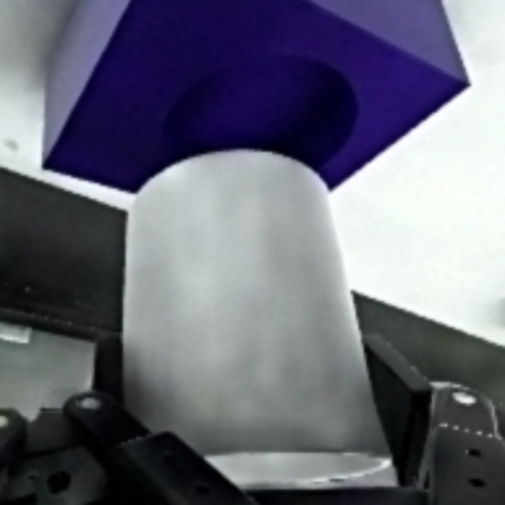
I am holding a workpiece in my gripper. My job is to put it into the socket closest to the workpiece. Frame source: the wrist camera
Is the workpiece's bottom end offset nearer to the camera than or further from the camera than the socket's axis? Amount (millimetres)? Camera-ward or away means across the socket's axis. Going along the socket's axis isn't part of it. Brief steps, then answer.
Leading end at (226, 207), socket at (257, 134)
Gap along the axis ≈ 30.0 mm
Pushed straight in, it lands at (218, 133)
Its miss has a component of 7.4 px nearer to the camera
Scale that way ≈ 1.98 px/mm
Offset = 7.4 / 1.98 = 3.7 mm
Answer: Nearer, 3.7 mm
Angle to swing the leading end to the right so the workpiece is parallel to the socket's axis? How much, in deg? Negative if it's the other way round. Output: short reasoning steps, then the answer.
Leading end at (226, 207)
50 mm back along its center line: (238, 356)
If it were straight, that would be at (242, 355)
The difference has a component of 3.5 px to the left
At about 3.55 px/mm, that's 3.5 / 3.55 = 1.0 mm
Its tail end leans asin(1.0 / 50) = 1° that way, so its leading end points to the right
Answer: -1
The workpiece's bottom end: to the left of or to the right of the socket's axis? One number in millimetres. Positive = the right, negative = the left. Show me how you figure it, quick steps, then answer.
Leading end at (226, 207), socket at (257, 134)
Gap along the axis ≈ 30.0 mm
Pushed straight in, it lands at (218, 133)
Its miss has a component of 38.6 px to the left
Scale that way ≈ 2.99 px/mm
Offset = 38.6 / 2.99 = 12.9 mm
Answer: -12.9
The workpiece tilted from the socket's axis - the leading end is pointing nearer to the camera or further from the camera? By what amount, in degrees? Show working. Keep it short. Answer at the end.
If it were straight, the workpiece would be seen about 56° from end-on
It's seen about 57° from end-on
Its tail end leans 57 - 56 = 1° further from the camera, so its leading end points nearer to the camera
Answer: Nearer, 1 degree
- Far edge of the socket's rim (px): (261, 190)
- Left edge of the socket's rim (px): (162, 151)
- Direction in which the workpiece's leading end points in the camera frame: [-0.02, -0.92, 0.38]
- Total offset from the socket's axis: 13.4 mm
